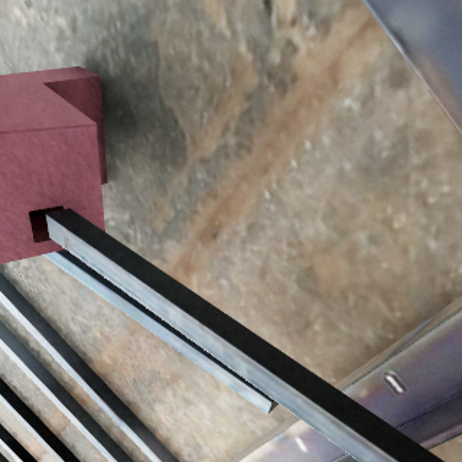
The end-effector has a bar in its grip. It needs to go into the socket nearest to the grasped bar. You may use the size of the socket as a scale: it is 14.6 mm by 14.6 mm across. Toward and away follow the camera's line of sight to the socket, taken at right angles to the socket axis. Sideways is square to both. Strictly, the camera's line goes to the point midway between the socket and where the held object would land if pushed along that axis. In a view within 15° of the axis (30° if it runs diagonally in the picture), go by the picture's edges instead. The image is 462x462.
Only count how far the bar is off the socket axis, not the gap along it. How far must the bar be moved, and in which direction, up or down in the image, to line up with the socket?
3.6 mm down
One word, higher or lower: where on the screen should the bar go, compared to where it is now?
lower
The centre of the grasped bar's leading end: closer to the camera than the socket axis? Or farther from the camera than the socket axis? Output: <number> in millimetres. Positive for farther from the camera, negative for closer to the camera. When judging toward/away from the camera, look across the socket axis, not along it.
-2.6
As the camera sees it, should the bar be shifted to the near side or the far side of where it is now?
the far side
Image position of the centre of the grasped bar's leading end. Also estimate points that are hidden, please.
x=59, y=222
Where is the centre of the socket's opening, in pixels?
x=48, y=224
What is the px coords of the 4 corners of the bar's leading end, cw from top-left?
x=44, y=212, x=70, y=207, x=73, y=231, x=49, y=238
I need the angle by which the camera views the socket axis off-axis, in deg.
37°
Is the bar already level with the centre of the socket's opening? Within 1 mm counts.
No
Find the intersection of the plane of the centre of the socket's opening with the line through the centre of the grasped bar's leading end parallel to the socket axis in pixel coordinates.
x=50, y=214
